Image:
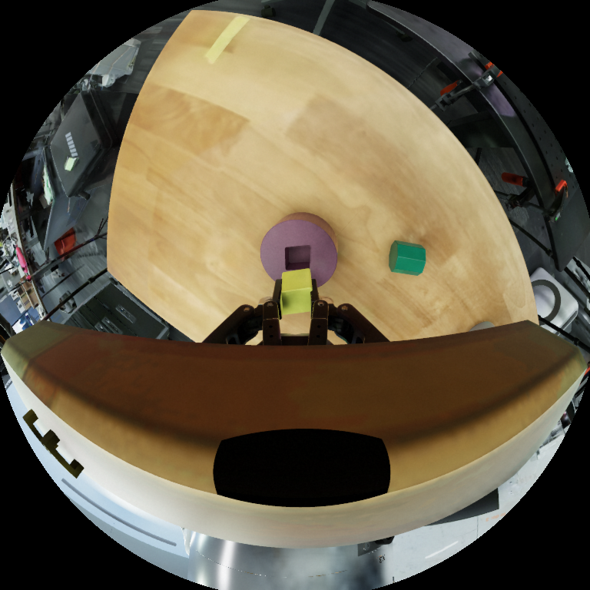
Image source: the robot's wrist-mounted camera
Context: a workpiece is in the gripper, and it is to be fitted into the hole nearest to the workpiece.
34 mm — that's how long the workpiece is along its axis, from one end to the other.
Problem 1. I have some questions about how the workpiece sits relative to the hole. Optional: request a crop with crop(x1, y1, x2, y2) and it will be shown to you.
crop(260, 230, 370, 340)
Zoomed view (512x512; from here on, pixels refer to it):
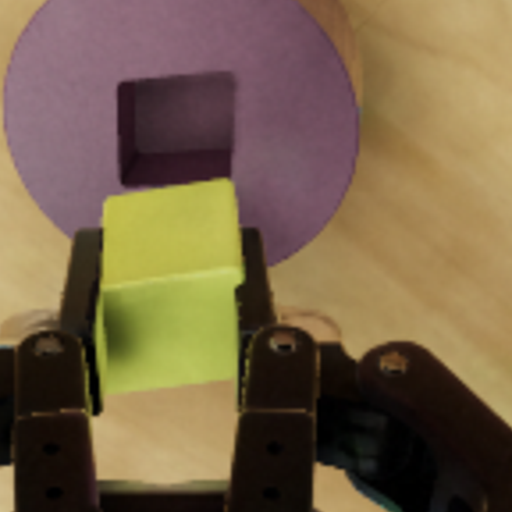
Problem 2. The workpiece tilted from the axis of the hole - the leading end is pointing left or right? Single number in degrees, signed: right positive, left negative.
-10
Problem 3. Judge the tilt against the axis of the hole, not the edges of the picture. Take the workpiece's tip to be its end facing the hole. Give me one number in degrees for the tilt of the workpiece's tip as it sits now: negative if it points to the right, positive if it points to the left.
+10°
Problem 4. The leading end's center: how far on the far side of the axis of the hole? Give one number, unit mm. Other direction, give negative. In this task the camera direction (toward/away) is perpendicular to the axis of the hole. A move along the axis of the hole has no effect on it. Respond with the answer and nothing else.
8.7
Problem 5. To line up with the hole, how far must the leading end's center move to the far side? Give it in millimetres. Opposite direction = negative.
-8.7
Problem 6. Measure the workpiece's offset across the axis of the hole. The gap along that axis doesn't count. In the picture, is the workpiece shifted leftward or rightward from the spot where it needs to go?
It's shifted rightward.
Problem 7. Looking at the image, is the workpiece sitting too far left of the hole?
No
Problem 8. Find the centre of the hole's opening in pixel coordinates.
(175, 131)
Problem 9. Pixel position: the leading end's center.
(168, 240)
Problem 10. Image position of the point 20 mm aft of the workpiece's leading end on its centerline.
(168, 292)
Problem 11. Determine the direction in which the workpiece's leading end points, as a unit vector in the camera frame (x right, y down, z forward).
[0.01, -0.60, 0.80]
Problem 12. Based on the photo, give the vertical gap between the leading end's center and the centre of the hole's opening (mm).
34.8
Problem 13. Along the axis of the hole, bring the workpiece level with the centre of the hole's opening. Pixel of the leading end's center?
(193, 171)
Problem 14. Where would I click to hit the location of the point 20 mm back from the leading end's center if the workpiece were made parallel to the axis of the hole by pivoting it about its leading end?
(151, 289)
